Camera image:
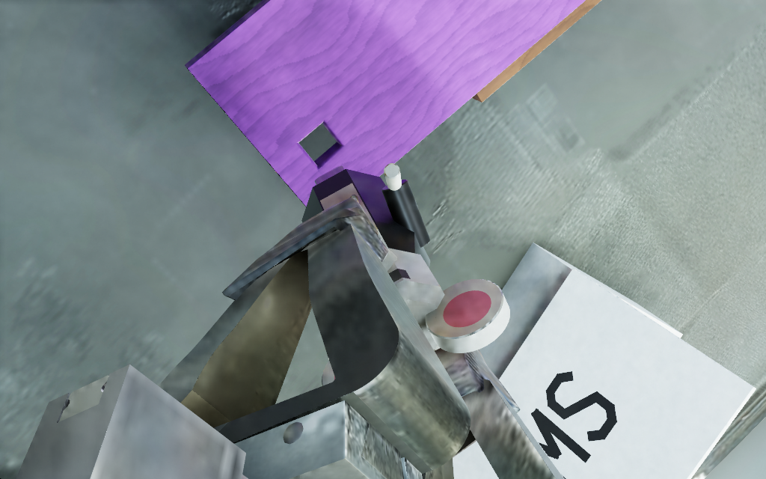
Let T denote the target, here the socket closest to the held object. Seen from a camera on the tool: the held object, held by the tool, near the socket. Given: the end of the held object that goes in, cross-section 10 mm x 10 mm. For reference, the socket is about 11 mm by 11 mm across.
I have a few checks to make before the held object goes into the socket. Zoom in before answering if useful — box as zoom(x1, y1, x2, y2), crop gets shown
zoom(260, 70, 380, 190)
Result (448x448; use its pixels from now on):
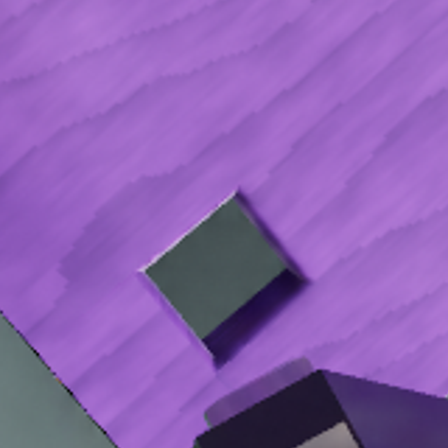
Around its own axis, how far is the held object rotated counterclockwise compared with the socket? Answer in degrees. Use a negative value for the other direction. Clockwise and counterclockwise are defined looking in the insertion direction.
-8
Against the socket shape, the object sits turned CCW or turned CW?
CW
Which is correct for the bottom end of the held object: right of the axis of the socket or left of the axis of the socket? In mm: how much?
Left, 4.0 mm
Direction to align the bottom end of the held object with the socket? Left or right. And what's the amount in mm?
Right, 4.0 mm
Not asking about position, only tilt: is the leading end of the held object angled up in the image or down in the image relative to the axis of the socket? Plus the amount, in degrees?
Up, 4°
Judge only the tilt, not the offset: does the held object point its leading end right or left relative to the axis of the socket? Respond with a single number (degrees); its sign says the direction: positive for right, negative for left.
7
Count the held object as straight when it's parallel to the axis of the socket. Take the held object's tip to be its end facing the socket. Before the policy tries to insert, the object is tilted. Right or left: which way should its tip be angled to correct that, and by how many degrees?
Left, 7 degrees
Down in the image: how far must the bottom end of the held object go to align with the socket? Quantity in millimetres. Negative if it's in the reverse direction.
-4.8
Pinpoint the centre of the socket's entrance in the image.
[227, 278]
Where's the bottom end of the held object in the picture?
[271, 411]
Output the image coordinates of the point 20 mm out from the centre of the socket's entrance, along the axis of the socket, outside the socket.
[298, 339]
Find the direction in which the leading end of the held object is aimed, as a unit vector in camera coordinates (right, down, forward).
[-0.25, -0.46, 0.85]
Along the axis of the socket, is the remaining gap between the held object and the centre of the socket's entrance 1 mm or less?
No
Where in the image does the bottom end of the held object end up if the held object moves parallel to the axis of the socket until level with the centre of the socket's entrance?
[188, 332]
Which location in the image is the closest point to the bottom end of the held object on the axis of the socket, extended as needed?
[314, 353]
